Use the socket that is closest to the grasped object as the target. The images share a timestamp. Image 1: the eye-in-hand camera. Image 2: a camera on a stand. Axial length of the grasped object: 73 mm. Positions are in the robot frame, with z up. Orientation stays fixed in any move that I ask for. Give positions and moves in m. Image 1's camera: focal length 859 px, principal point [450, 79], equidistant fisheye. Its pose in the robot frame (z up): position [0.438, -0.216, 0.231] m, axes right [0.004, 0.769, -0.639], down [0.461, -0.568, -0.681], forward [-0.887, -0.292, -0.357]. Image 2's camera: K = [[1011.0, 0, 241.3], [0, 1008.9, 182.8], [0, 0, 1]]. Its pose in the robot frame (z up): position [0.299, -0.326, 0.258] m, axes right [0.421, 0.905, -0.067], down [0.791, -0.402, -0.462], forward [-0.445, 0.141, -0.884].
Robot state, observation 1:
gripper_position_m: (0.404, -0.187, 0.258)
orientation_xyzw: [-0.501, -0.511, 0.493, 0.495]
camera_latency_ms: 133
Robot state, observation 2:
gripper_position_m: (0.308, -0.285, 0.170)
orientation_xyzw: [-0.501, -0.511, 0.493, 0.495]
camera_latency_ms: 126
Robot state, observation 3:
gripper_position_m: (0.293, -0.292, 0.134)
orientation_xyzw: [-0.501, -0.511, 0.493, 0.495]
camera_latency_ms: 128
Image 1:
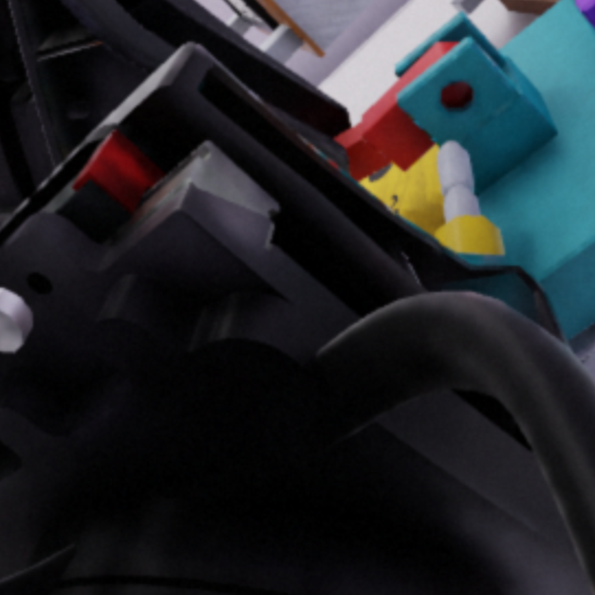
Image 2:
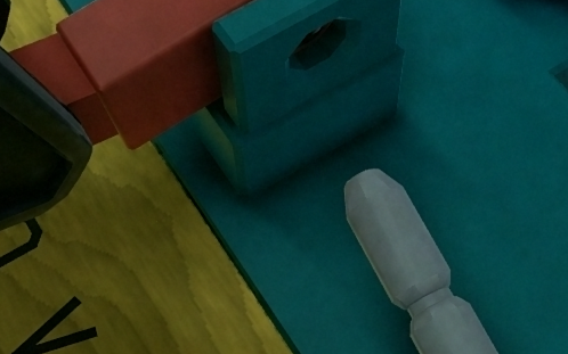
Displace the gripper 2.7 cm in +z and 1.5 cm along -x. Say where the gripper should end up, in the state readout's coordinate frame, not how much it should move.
(0.278, -0.292, 0.161)

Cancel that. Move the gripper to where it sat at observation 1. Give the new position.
(0.404, -0.187, 0.258)

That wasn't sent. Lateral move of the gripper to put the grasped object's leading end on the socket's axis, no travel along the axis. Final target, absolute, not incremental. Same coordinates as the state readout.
(0.292, -0.286, 0.136)
